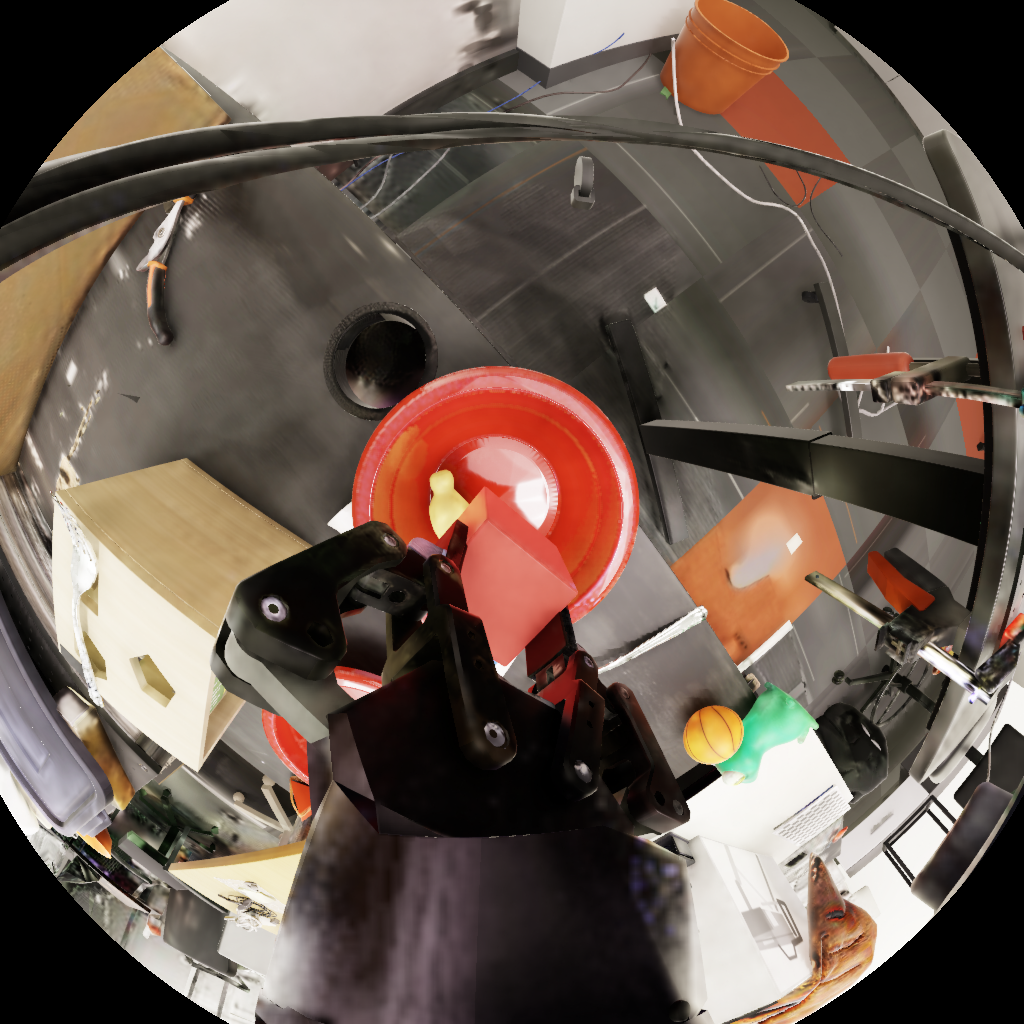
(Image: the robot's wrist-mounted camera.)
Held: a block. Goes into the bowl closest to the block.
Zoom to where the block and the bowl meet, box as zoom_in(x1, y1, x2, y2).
zoom_in(270, 310, 670, 710)
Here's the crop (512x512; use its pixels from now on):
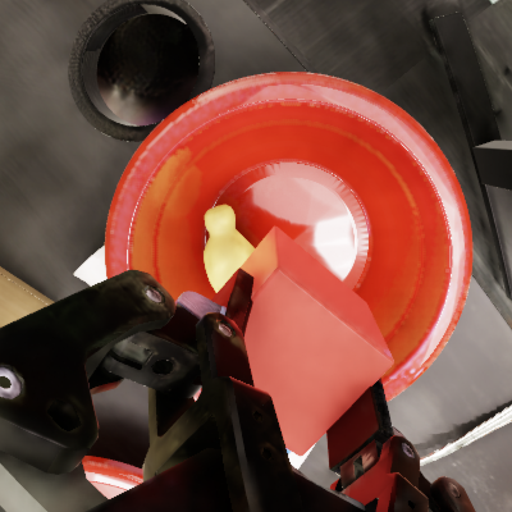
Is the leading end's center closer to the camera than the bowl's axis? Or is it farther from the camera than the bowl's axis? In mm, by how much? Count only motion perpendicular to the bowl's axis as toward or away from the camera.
5 mm farther
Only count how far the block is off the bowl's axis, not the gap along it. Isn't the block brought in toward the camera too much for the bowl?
No
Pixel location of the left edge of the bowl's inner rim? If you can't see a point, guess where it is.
[131, 284]
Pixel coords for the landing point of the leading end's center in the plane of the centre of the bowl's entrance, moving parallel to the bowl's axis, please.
[282, 282]
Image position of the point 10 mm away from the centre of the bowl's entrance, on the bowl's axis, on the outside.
[290, 277]
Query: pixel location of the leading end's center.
[284, 309]
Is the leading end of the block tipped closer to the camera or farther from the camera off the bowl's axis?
closer
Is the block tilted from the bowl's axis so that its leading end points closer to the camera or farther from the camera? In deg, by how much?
4.4° closer
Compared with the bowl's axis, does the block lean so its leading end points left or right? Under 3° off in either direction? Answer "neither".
neither
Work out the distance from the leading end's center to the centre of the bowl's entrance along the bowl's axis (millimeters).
37
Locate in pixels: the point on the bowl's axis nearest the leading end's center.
[292, 296]
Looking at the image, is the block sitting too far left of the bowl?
Yes
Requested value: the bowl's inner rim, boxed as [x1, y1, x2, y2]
[131, 105, 445, 412]
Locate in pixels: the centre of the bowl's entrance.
[289, 270]
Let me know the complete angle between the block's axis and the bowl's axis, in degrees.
4.4
